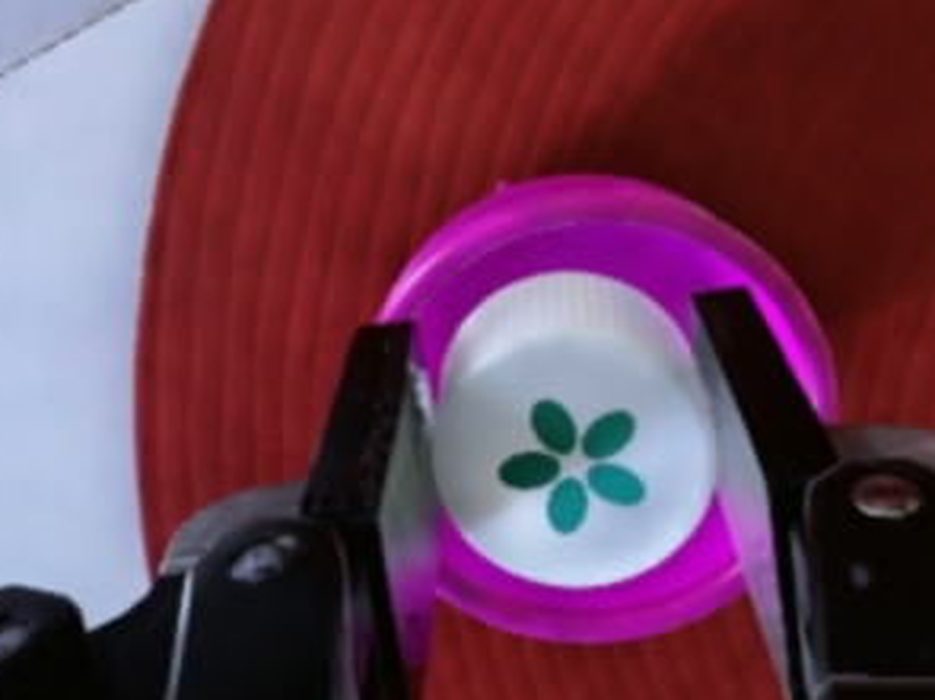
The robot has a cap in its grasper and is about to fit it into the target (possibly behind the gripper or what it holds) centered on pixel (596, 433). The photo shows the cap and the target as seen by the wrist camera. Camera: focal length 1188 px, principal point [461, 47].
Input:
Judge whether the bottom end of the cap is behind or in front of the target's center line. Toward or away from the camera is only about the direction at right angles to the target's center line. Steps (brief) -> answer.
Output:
Leading end at [568, 389], target at [596, 433]
Gap along the axis ≈ 4.8 mm
Pushed straight in, it lands at [563, 370]
Its miss has a component of 68.2 px toward the viewer
Scale that way ≈ 7.61 px/mm
Offset = 68.2 / 7.61 = 9.0 mm
Answer: in front
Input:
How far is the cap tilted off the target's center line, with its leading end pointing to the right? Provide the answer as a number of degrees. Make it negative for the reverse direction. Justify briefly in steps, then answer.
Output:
Leading end at [568, 389]
10 mm back along its center line: [572, 434]
If it were straight, that would be at [578, 435]
The difference has a component of 5.9 px to the left
At about 9.32 px/mm, that's 5.9 / 9.32 = 0.6 mm
Its rear end leans asin(0.6 / 10) = 3° that way, so its leading end points to the right
Answer: 3
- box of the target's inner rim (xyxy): [375, 222, 815, 626]
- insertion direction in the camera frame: [-0.02, -0.21, 0.98]
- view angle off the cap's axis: 27 degrees
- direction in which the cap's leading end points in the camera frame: [0.05, -0.20, 0.98]
